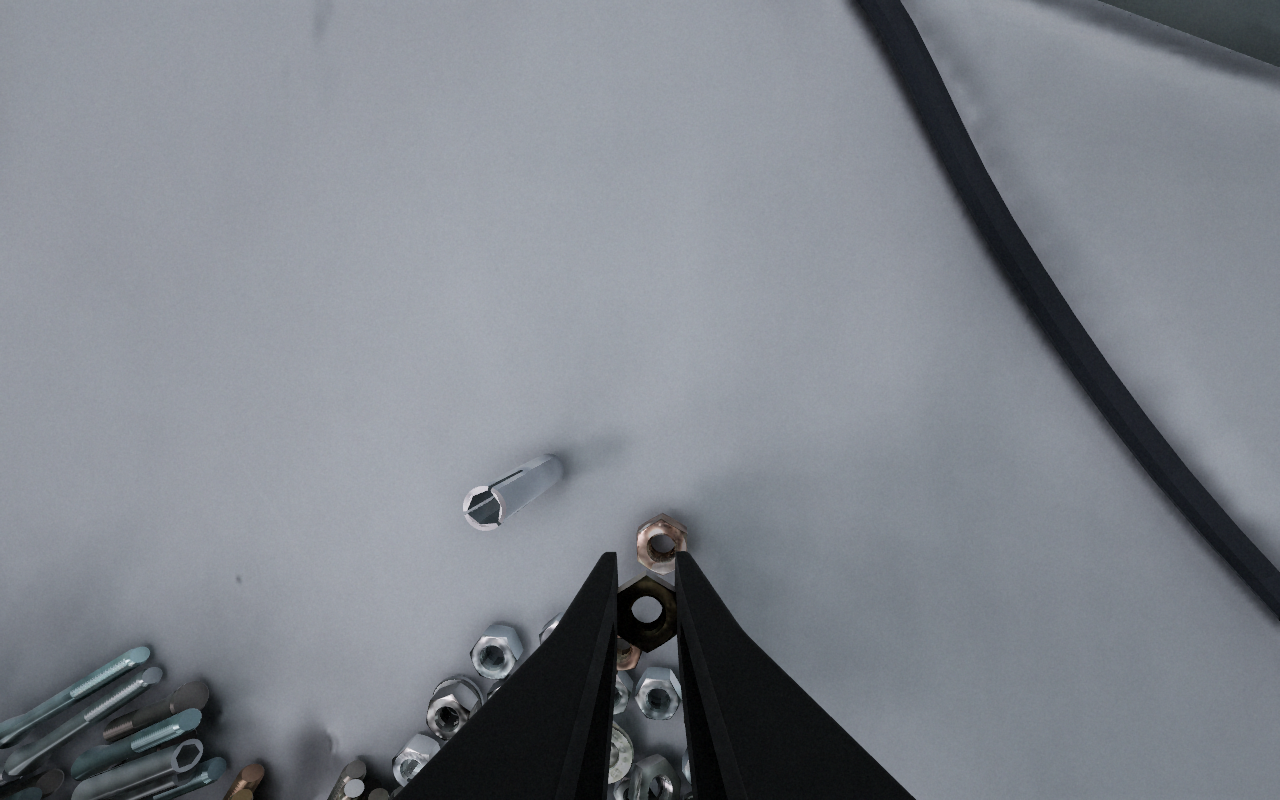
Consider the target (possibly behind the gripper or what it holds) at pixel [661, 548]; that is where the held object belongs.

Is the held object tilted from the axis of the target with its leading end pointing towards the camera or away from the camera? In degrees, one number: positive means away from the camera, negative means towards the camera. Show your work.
If it were straight, the held object would be seen about 28° from end-on
It's seen about 16° from end-on
Its back end leans 28 - 16 = 12° towards the camera, so its leading end points away from the camera
Answer: 12
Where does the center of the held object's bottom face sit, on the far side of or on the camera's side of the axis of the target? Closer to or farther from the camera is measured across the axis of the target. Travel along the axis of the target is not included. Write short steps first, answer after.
Leading end at (646, 605), target at (661, 548)
Gap along the axis ≈ 28.1 mm
Pushed straight on, it lands at (654, 559)
Its miss has a component of 12.4 px away from the camera
Scale that way ≈ 3.13 px/mm
Offset = 12.4 / 3.13 = 4.0 mm
Answer: Far side
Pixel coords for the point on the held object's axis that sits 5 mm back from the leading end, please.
(646, 611)
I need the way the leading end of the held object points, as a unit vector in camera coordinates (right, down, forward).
[0.01, 0.17, 0.99]
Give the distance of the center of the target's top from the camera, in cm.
14.3 cm
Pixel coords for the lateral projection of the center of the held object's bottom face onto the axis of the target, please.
(655, 591)
